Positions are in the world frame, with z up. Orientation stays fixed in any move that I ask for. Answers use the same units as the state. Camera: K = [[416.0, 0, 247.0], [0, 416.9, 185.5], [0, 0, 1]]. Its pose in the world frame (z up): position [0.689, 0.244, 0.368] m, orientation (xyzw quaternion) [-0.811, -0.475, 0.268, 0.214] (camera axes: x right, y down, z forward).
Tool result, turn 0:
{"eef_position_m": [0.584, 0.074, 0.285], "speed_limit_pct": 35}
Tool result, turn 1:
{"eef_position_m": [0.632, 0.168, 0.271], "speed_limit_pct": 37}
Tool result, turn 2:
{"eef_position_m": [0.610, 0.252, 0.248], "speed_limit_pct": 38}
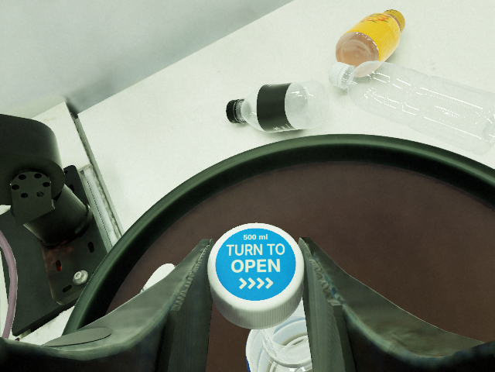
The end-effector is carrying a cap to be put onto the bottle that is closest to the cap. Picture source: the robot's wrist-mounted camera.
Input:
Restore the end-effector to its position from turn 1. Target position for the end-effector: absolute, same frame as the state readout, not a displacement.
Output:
[0.632, 0.168, 0.271]
